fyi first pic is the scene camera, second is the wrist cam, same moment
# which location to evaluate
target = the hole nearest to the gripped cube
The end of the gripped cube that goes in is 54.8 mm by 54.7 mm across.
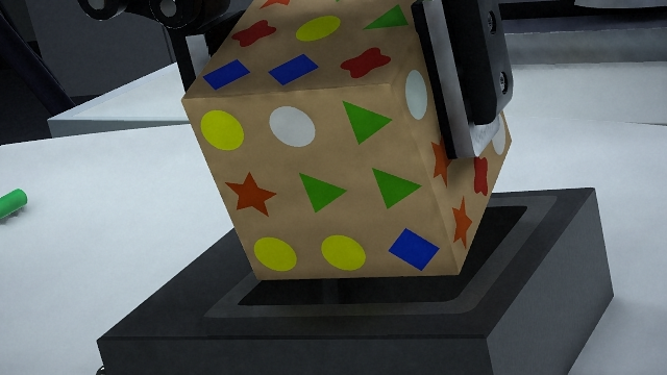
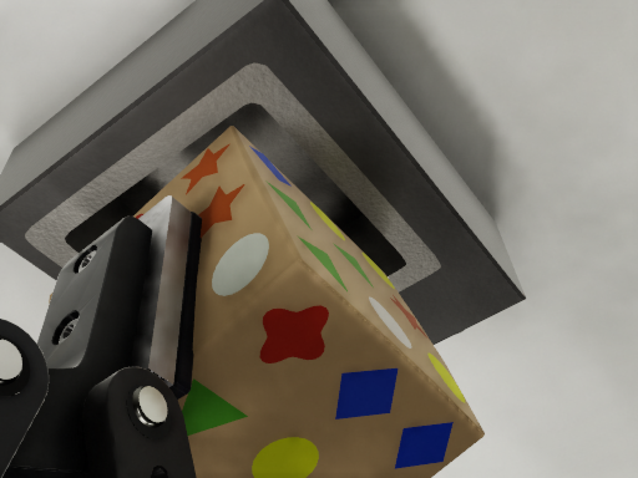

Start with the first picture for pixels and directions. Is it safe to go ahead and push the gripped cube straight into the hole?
No. Tilt the gripped cube's rear end 7.0 degrees to the right and 14.8 degrees away from the viewer, pivoting on its leading end. Shift the gripped cube 2.8 mm to the left. Then push it straight in.
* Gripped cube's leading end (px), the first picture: (389, 211)
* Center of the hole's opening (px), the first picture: (387, 253)
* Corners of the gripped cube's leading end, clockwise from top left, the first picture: (328, 156), (514, 141), (460, 278), (258, 285)
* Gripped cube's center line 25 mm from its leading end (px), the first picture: (358, 131)
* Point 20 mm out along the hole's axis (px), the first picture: (370, 180)
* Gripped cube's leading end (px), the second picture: (226, 281)
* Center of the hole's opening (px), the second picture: (240, 252)
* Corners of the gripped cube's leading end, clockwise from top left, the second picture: (46, 294), (231, 120), (383, 270), (222, 409)
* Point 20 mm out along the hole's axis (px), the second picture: (237, 313)
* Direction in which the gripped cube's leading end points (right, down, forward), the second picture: [-0.28, -0.48, 0.83]
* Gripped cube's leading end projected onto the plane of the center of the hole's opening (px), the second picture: (228, 250)
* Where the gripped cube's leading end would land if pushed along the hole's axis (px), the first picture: (397, 250)
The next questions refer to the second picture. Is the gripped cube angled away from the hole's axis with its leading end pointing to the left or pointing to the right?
Left
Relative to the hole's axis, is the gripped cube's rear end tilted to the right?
Yes
